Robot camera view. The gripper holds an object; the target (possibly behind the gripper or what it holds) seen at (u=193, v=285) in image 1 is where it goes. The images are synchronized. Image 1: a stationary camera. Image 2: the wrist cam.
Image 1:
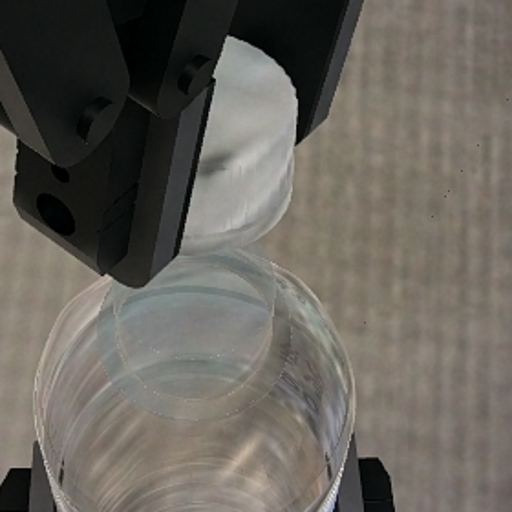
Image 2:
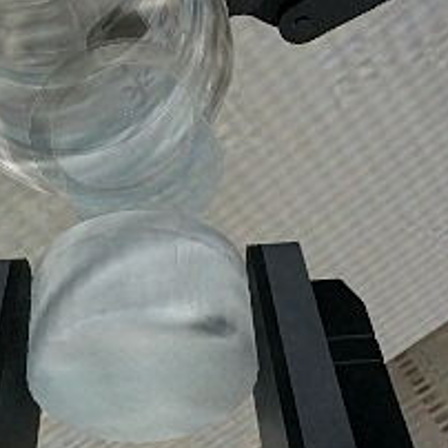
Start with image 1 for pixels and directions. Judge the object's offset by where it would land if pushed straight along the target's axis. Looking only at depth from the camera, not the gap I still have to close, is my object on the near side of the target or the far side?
It's on the far side.
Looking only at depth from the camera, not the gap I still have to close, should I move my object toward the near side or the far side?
Toward the near side.
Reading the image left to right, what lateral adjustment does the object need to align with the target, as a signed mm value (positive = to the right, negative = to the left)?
+1 mm
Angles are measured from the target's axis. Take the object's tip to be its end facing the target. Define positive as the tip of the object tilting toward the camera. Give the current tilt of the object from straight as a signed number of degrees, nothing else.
15
